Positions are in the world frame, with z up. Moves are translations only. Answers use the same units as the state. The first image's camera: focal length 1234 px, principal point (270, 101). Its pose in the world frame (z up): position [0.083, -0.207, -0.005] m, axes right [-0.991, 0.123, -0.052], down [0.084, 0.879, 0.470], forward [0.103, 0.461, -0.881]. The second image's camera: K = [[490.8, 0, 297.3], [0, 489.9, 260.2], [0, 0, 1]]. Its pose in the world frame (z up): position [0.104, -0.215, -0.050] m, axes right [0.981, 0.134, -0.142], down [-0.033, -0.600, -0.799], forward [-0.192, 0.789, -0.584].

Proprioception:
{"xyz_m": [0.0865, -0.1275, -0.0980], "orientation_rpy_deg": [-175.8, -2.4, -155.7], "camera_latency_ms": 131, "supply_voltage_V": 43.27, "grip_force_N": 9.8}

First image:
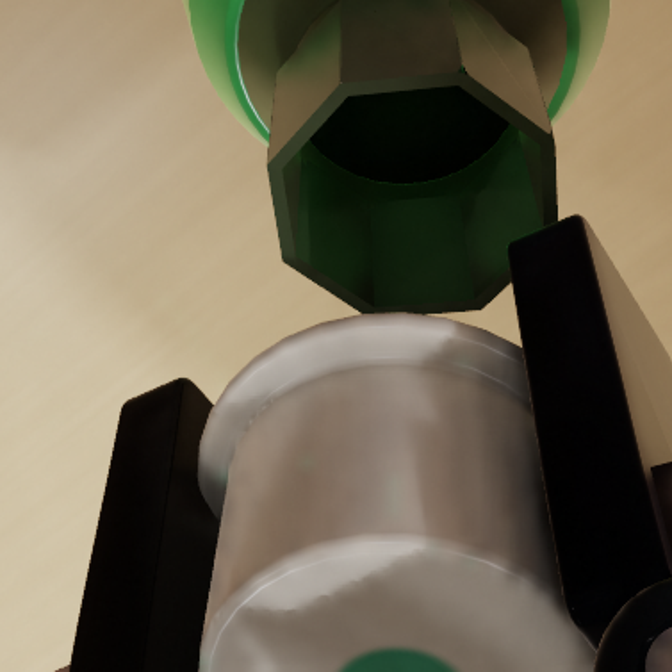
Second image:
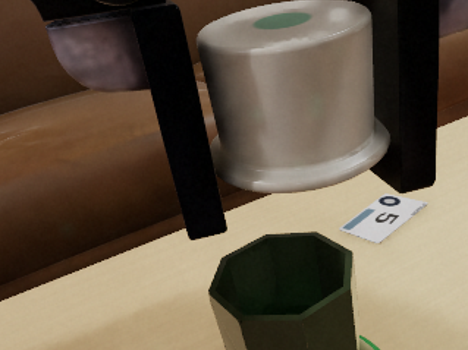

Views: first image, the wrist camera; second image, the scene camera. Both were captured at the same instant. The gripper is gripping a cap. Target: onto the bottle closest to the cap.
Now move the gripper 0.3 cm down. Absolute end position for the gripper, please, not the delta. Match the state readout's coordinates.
[0.0865, -0.1275, -0.1010]
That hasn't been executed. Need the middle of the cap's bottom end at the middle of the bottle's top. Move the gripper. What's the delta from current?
[-0.0036, -0.0172, -0.0180]
